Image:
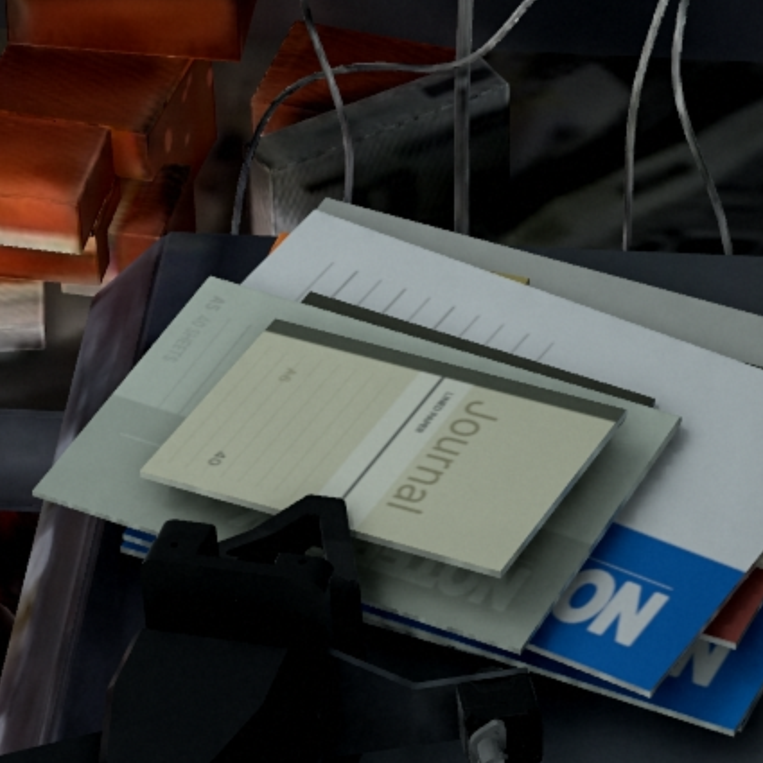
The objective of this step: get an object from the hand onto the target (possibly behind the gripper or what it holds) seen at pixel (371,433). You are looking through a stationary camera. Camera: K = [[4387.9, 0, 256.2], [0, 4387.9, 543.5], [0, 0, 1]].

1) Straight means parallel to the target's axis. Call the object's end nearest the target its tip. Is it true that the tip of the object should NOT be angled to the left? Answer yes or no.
no

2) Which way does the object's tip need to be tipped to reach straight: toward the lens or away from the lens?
Away from the lens, by 4°.

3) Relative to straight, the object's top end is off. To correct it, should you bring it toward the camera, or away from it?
toward

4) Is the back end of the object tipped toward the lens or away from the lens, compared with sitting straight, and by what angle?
Away from the lens, 4°

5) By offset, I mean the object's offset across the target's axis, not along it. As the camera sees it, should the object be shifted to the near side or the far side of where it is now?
the far side

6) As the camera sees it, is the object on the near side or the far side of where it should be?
the near side

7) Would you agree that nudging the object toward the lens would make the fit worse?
Yes

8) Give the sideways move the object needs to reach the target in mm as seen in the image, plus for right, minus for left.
-4.6 mm

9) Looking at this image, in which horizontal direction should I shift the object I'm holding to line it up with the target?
To the left.

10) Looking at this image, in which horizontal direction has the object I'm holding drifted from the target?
To the right.
